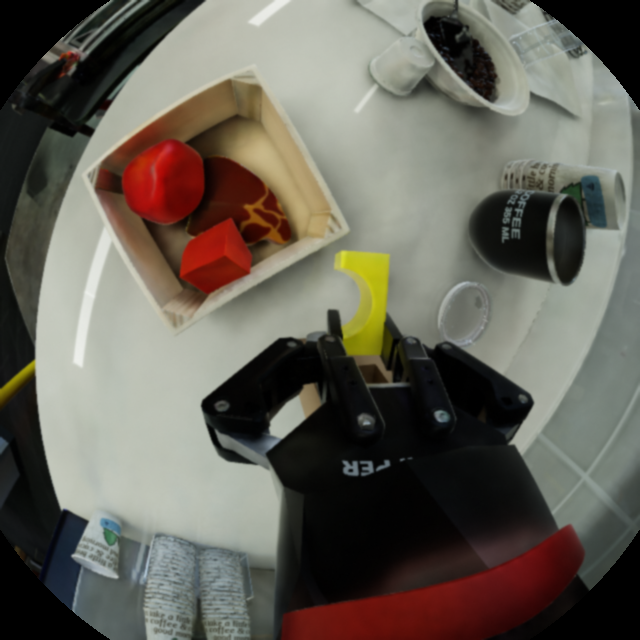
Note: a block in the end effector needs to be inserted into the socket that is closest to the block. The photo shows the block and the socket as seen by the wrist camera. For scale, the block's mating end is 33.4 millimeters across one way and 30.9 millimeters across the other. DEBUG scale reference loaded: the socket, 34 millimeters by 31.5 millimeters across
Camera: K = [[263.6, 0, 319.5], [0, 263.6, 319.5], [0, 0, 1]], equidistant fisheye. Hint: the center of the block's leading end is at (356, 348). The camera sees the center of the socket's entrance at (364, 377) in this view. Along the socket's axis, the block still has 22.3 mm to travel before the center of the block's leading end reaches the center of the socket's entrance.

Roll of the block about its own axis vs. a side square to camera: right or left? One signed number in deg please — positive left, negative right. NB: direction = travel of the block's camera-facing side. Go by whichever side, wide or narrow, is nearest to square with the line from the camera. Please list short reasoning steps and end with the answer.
Across its leading end, its midline runs from (332, 348) to (378, 349)
Square to the camera, that would run from (332, 346) to (379, 350)
So it's rolled about 12° right
Final answer: -12
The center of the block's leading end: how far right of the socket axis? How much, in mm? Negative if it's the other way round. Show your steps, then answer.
Leading end at (356, 348), socket at (364, 377)
Gap along the axis ≈ 22.3 mm
Pushed straight in, it lands at (352, 377)
Its miss has a component of 11.8 px left
Scale that way ≈ 1.43 px/mm
Offset = 11.8 / 1.43 = 8.3 mm
Final answer: -8.3
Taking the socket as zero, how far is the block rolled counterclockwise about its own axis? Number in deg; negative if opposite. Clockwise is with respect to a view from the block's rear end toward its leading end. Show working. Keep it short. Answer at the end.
Across its leading end, its midline runs from (332, 348) to (378, 349)
Matched to the socket, that would run from (333, 349) to (376, 348)
So it's rolled about 11° clockwise
Final answer: -11
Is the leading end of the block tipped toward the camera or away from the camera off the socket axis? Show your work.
If it were straight, the block would be seen about 65° from end-on
It's seen about 75° from end-on
Its rear end leans 75 - 65 = 10° away from the camera, so its leading end points toward the camera
Final answer: toward
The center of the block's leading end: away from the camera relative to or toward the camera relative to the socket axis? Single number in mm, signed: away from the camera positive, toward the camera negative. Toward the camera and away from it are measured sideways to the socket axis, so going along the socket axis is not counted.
-2.4
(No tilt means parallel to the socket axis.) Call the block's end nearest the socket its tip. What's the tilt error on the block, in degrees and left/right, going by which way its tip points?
2° right
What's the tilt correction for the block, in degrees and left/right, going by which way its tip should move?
2° left
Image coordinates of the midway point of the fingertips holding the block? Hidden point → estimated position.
(356, 324)
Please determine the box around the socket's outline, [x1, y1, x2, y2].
[337, 364, 390, 393]
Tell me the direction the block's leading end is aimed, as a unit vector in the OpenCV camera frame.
[-0.05, 0.99, 0.15]
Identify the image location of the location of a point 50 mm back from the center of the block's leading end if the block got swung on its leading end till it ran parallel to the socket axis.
(363, 272)
